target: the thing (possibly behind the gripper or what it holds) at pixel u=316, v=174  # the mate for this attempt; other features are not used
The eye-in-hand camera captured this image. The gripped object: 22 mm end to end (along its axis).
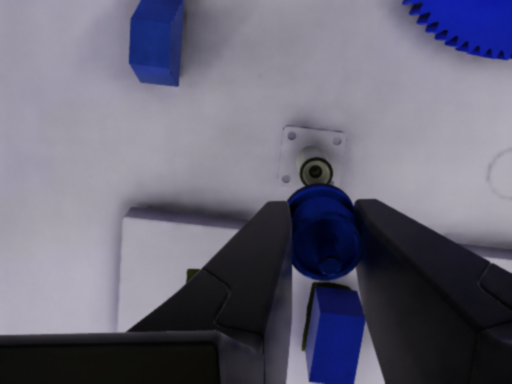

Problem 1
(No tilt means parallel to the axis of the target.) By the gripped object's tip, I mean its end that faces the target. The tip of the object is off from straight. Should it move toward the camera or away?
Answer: away
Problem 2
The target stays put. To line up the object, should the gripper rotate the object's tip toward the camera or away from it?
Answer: Rotate the tip 3° away from the camera.
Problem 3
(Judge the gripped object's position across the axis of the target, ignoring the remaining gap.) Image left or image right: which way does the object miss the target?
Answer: Image left
